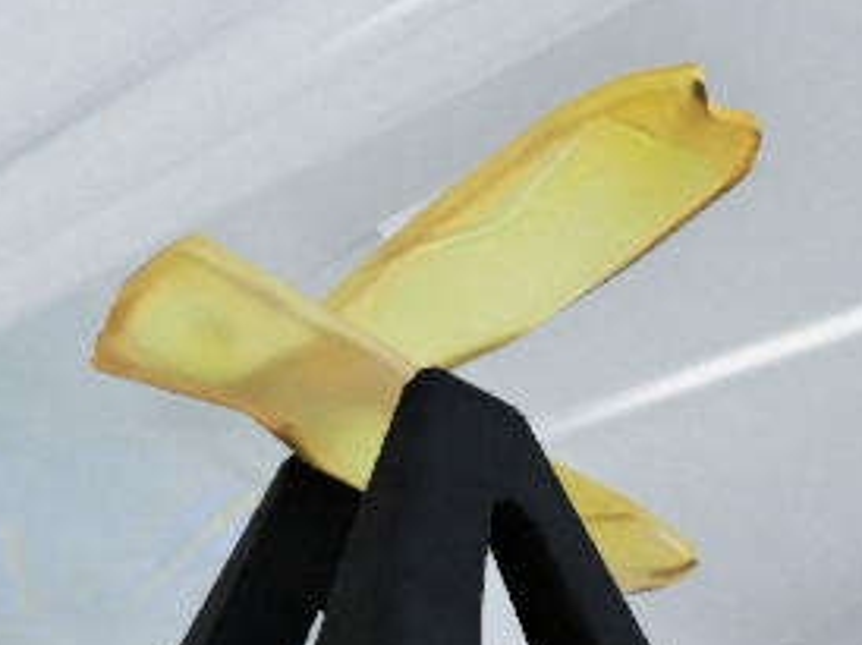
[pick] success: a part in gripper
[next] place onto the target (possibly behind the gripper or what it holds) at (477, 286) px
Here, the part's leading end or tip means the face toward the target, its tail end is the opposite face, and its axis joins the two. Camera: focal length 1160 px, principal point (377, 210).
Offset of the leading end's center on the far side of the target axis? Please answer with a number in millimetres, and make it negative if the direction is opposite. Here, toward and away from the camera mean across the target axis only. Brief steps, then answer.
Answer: Leading end at (426, 451), target at (477, 286)
Gap along the axis ≈ 22.1 mm
Pushed straight on, it lands at (430, 300)
Its miss has a component of 14.7 px farther from the camera
Scale that way ≈ 5.4 px/mm
Offset = 14.7 / 5.4 = 2.7 mm
So: 2.7

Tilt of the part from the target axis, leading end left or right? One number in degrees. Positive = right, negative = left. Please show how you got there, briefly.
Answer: Leading end at (426, 451)
10 mm back along its center line: (427, 532)
If it were straight, that would be at (424, 532)
The difference has a component of 2.4 px right
At about 9.57 px/mm, that's 2.4 / 9.57 = 0.3 mm
Its tail end leans asin(0.3 / 10) = 2° that way, so its leading end points left
So: -2

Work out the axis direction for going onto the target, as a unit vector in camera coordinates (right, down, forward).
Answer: [0.05, -0.70, 0.71]

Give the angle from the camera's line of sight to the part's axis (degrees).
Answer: 56°

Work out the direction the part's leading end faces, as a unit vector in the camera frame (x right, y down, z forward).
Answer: [0.03, -0.70, 0.71]

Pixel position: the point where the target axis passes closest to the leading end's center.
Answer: (479, 438)
